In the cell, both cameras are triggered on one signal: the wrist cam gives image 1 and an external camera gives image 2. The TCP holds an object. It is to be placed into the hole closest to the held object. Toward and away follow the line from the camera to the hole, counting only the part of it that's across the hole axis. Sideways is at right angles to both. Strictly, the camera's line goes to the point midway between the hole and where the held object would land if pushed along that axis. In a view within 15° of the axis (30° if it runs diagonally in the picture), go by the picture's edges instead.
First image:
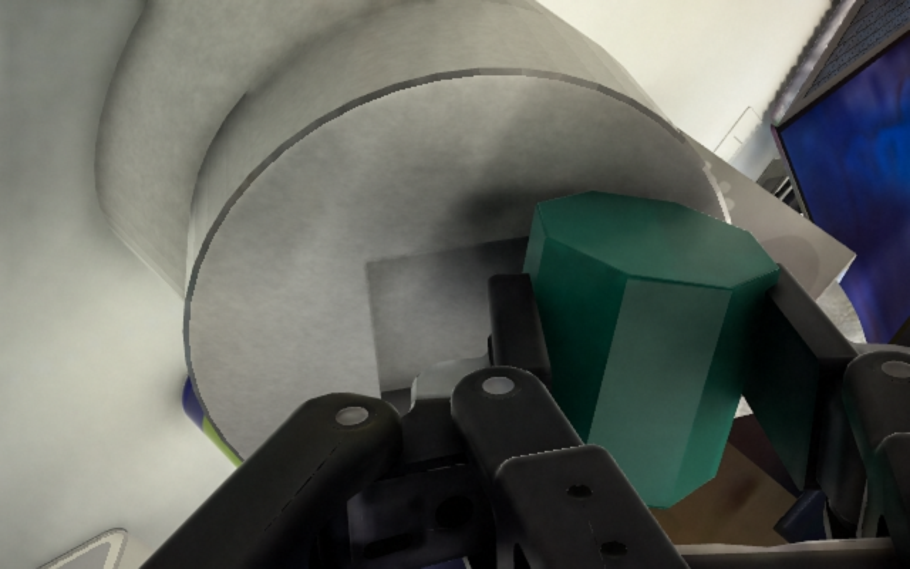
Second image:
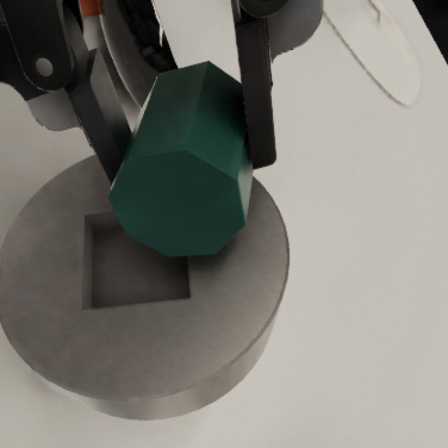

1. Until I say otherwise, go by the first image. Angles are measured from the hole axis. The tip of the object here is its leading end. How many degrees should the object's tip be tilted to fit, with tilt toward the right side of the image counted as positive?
-5°
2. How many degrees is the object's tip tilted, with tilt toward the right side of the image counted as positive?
5°
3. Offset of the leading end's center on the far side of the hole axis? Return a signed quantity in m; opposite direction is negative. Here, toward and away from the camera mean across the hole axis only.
-0.0003
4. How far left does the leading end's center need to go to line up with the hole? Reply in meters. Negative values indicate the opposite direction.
0.0273
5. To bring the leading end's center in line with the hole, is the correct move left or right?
Left
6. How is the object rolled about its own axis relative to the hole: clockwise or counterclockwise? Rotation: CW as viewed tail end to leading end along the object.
Clockwise
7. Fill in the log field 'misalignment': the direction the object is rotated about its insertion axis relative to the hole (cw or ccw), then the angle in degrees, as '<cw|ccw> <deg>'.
cw 13
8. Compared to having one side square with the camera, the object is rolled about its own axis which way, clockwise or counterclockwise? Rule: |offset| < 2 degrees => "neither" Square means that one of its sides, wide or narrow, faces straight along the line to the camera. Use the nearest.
Clockwise
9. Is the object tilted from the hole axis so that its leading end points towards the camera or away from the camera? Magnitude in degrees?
13 degrees away
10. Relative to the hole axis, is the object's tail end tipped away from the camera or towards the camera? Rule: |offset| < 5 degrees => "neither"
Towards
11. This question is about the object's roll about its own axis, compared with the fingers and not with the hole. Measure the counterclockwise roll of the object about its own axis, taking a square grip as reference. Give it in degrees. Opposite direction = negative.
-11
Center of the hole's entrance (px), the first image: (471,333)
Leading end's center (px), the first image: (609,295)
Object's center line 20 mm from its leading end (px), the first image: (628,344)
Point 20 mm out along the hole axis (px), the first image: (494,400)
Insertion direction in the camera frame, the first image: [-0.19, -0.56, 0.80]
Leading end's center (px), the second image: (201,212)
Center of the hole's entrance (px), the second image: (133,253)
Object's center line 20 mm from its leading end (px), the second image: (186,163)
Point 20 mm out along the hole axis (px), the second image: (121,218)
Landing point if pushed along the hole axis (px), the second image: (201,224)
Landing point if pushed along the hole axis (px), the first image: (598,276)
